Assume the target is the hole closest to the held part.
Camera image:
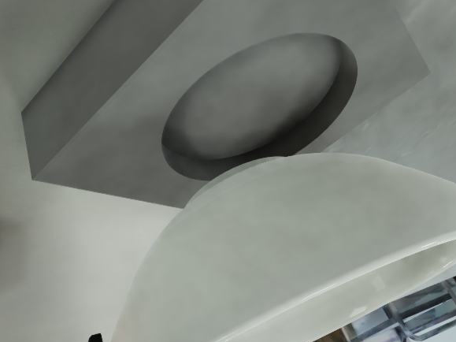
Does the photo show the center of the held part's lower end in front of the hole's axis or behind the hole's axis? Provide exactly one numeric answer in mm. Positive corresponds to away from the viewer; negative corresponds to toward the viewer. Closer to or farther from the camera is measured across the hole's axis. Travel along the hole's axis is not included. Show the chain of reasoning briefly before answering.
Leading end at (242, 196), hole at (262, 119)
Gap along the axis ≈ 24.6 mm
Pushed straight in, it lands at (219, 146)
Its miss has a component of 3.9 px away from the viewer
Scale that way ≈ 1.33 px/mm
Offset = 3.9 / 1.33 = 2.9 mm
=> 2.9

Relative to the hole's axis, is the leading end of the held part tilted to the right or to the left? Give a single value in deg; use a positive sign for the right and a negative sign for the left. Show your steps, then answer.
Leading end at (242, 196)
50 mm back along its center line: (307, 326)
If it were straight, that would be at (303, 327)
The difference has a component of 3.9 px to the right
At about 3.15 px/mm, that's 3.9 / 3.15 = 1.2 mm
Its rear end leans asin(1.2 / 50) = 1° that way, so its leading end points to the left
=> -1

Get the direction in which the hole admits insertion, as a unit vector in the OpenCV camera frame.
[-0.35, -0.79, 0.50]

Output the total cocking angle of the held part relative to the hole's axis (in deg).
1°
